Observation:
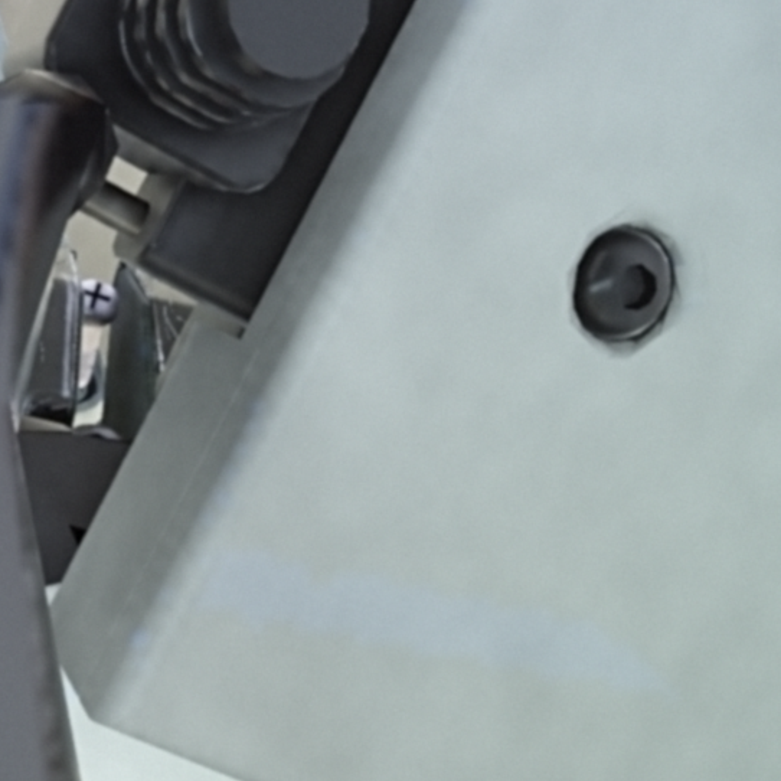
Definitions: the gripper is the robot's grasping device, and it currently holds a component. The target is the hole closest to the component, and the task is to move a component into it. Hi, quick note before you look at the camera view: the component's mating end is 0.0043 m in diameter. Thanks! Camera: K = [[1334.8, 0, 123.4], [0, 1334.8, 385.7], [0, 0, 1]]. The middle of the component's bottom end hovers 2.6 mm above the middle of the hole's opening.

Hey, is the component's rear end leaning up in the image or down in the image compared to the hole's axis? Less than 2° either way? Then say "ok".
Up
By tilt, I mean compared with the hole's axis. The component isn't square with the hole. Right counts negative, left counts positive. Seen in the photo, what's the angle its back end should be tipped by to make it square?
5°
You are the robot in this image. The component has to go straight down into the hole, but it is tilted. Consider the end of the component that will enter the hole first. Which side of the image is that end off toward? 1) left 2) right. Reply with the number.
1
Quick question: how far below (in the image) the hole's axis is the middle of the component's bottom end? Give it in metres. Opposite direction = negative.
0.000
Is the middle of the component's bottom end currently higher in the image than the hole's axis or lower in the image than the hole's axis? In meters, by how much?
0.000 m
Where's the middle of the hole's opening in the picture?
[74, 378]
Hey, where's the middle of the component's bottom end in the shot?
[75, 378]
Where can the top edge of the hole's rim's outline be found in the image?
[74, 352]
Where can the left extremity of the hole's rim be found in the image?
[47, 378]
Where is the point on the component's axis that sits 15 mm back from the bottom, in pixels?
[87, 328]
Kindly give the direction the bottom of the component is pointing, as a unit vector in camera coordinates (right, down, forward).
[-0.15, 0.48, 0.87]
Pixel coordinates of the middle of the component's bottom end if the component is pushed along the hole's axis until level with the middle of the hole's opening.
[74, 381]
